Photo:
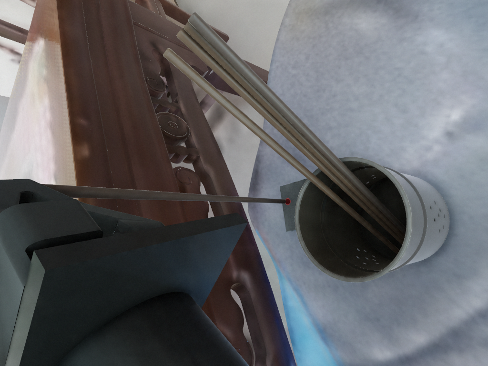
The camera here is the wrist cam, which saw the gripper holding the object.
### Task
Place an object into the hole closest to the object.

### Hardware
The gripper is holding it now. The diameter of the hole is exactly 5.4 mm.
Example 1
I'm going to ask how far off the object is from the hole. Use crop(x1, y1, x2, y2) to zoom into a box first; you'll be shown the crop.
crop(240, 150, 340, 250)
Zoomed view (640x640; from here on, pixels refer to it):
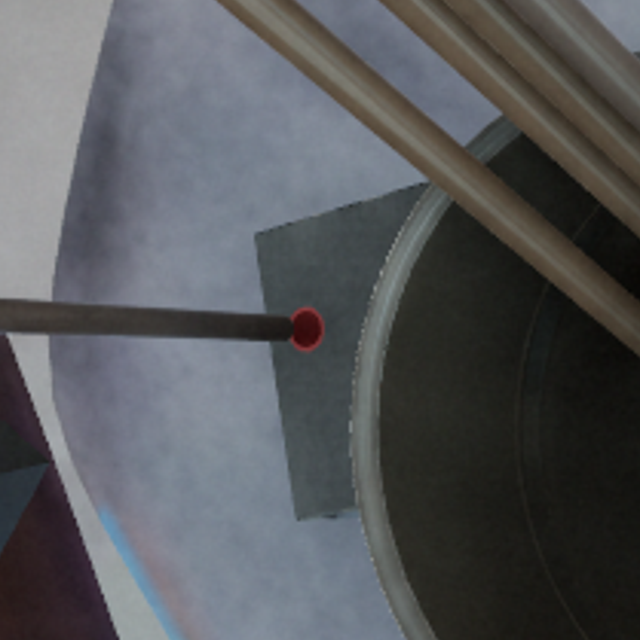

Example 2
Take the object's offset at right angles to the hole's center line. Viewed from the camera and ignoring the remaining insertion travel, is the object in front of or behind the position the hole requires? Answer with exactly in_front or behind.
in_front

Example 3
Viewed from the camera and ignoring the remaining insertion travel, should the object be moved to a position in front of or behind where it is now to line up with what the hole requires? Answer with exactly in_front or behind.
behind

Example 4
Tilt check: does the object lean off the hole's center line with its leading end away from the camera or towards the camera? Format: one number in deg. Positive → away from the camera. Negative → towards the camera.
0

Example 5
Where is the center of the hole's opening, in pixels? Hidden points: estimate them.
(306, 329)

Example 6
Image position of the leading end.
(286, 328)

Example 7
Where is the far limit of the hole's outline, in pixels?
(291, 328)

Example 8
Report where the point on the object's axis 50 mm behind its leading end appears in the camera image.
(41, 317)

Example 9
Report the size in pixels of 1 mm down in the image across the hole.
6.7

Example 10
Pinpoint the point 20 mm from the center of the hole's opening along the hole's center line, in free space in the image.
(218, 324)

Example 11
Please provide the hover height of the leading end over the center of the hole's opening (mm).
7.9 mm

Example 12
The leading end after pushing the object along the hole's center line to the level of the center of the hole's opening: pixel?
(320, 330)

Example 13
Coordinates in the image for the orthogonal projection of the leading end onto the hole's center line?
(272, 327)
